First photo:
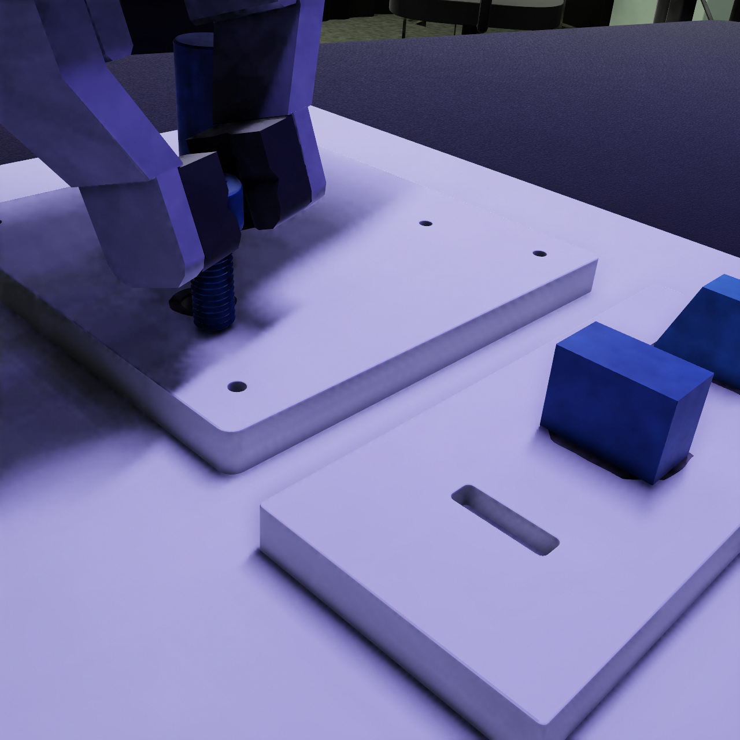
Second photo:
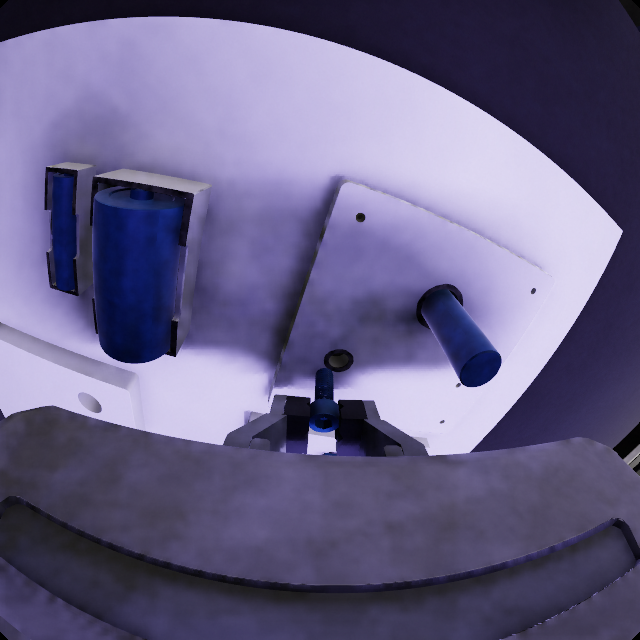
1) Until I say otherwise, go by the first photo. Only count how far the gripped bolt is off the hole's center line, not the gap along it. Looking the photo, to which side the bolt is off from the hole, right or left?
Right
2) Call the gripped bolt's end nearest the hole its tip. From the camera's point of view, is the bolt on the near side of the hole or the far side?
The near side.
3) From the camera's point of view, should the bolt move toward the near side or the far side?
Toward the far side.
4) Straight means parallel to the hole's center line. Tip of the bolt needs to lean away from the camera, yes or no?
No
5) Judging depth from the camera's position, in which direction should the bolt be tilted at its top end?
Away from the camera's position
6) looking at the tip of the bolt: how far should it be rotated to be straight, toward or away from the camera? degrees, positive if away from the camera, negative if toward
-3°
